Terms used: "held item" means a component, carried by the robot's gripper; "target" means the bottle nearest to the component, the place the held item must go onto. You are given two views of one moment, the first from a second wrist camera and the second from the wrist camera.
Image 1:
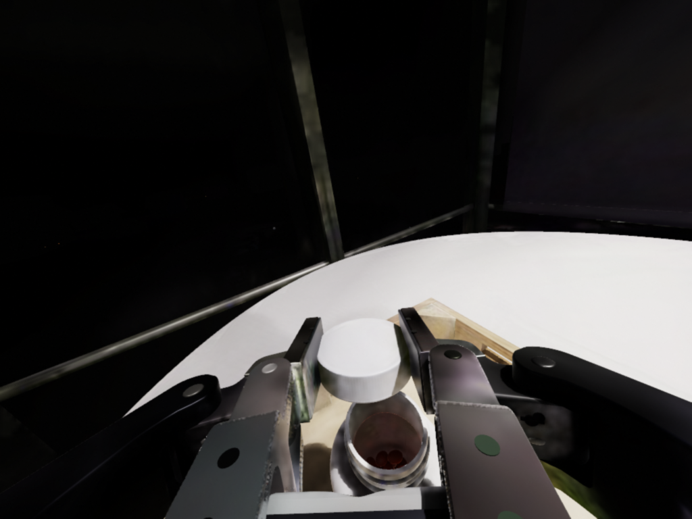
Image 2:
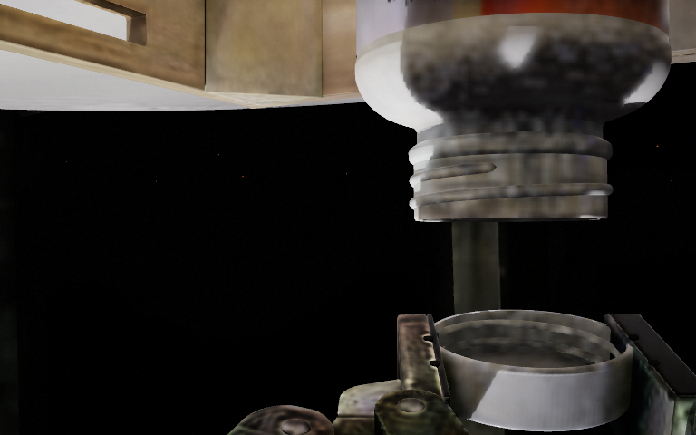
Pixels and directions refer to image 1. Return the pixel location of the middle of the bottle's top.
[384, 423]
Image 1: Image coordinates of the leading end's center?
[364, 364]
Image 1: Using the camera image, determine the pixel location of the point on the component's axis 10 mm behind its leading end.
[362, 344]
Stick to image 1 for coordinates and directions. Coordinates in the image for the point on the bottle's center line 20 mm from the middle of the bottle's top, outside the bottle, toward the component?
[381, 392]
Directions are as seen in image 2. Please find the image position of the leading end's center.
[526, 335]
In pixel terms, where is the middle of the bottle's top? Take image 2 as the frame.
[508, 219]
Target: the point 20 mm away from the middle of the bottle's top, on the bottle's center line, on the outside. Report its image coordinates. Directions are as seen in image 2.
[510, 328]
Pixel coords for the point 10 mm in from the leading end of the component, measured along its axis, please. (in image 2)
[525, 384]
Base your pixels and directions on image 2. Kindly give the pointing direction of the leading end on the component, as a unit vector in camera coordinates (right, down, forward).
[-0.01, -0.99, -0.15]
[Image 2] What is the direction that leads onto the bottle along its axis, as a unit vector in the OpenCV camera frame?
[-0.01, -1.00, 0.03]
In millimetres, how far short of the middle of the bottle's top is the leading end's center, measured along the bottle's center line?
22.7 mm
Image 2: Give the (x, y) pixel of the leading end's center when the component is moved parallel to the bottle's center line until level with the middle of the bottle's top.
[525, 221]
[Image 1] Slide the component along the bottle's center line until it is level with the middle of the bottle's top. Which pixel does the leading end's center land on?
[369, 398]
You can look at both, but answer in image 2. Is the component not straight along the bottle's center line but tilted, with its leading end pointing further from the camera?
no
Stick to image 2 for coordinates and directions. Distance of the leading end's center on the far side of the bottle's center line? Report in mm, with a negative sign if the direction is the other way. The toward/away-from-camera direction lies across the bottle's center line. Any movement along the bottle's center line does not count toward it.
+12.3
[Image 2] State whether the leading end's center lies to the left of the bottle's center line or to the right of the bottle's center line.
right
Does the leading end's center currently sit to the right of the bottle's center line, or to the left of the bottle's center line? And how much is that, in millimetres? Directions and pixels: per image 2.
right, 3.1 mm
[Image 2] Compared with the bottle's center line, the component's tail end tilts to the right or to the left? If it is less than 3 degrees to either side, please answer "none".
none
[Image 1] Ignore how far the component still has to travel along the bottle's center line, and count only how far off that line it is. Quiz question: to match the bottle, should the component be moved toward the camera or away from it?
Toward it
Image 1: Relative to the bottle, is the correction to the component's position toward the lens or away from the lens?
Toward the lens
